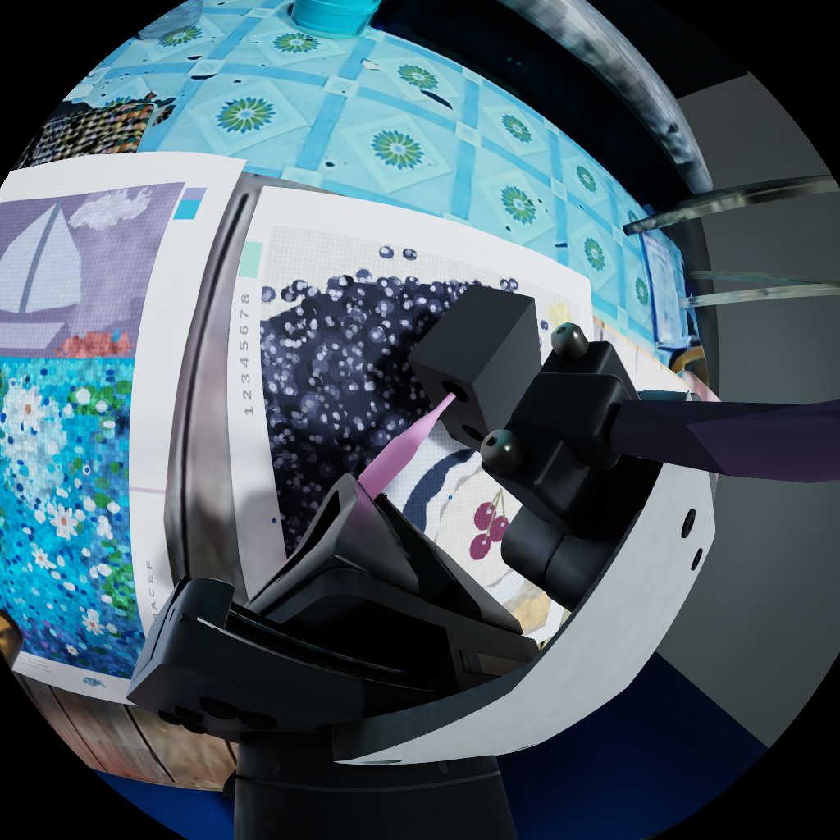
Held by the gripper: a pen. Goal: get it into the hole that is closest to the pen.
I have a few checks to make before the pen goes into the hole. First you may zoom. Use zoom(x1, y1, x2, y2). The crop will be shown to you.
zoom(380, 330, 520, 470)
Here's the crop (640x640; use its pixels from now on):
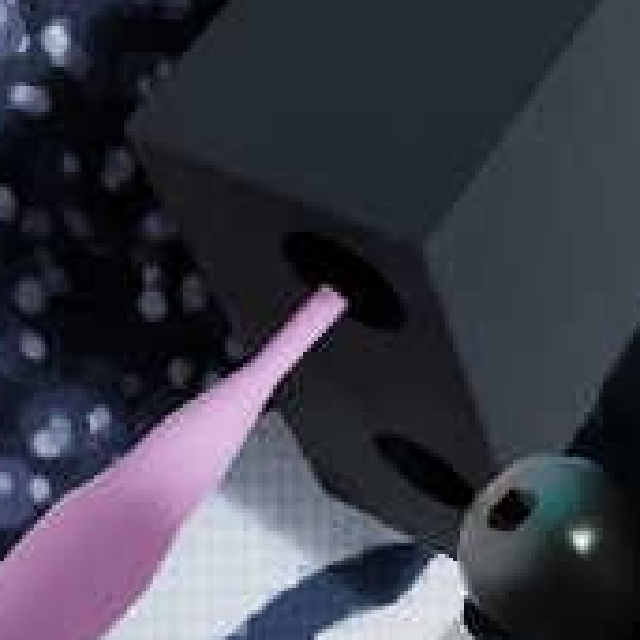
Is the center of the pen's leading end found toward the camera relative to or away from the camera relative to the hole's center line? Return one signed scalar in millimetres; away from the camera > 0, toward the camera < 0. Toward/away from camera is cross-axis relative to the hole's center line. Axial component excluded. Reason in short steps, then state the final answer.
Leading end at x=336, y=293, hole at x=343, y=281
Gap along the axis ≈ 1.3 mm
Pushed straight in, it lands at x=344, y=282
Its miss has a component of 0.2 px away from the camera
Scale that way ≈ 4.27 px/mm
Offset = 0.2 / 4.27 = 0.0 mm
Answer: 0.0
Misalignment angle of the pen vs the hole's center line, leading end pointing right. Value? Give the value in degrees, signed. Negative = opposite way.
+6
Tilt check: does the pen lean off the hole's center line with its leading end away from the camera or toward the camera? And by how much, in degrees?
19 degrees toward
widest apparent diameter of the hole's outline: 151 px
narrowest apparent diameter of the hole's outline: 56 px
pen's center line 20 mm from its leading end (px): x=180, y=462
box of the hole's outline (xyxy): [281, 230, 407, 331]
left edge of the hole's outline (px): x=282, y=236
